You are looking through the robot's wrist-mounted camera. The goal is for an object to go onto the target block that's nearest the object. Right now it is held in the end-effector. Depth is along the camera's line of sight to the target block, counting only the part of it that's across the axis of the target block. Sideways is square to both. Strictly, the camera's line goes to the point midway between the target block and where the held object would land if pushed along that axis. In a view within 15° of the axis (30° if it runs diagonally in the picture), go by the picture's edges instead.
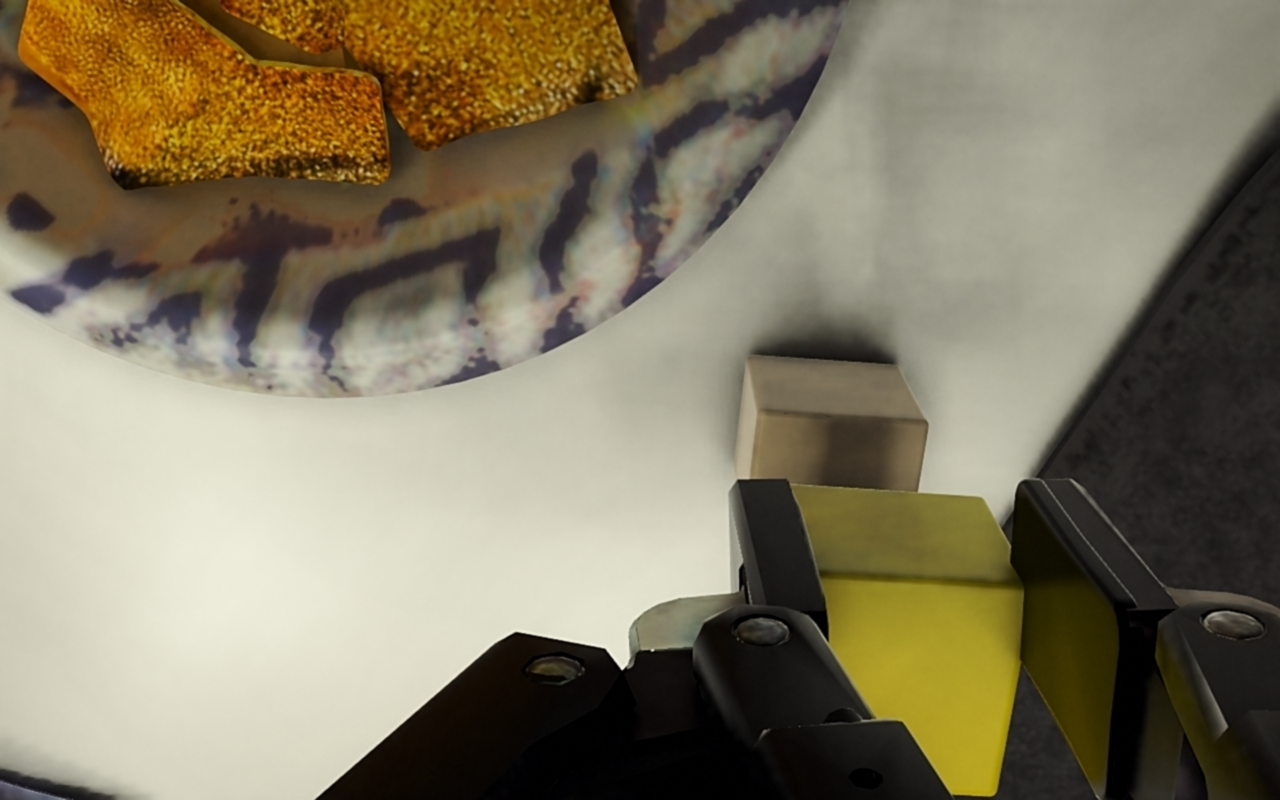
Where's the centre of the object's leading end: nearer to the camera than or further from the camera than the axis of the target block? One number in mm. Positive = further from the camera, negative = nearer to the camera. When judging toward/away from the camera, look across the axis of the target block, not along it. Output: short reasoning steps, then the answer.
Leading end at [863, 585], target block at [835, 481]
Gap along the axis ≈ 27.8 mm
Pushed straight on, it lands at [831, 504]
Its miss has a component of 19.9 px further from the camera
Scale that way ≈ 5.82 px/mm
Offset = 19.9 / 5.82 = 3.4 mm
Answer: 3.4
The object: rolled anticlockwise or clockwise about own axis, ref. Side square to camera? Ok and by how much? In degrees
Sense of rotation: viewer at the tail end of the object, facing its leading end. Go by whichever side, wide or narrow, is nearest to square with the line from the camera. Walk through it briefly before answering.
Across its leading end, its midline runs from [756, 578] to [968, 591]
Square to the camera, that would run from [763, 622] to [964, 547]
So it's rolled about 27° clockwise
Answer: 27 deg clockwise
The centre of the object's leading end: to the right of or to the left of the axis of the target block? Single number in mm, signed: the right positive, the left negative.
-1.9
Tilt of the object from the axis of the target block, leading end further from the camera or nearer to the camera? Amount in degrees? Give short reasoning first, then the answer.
If it were straight, the object would be seen about 29° from end-on
It's seen about 28° from end-on
Its tail end leans 29 - 28 = 1° nearer to the camera, so its leading end points further from the camera
Answer: 1 deg further
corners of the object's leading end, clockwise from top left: [768, 480], [984, 494], [953, 684], [746, 671]
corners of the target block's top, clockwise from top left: [757, 409], [931, 421], [911, 550], [742, 539]
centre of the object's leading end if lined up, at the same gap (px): [867, 559]
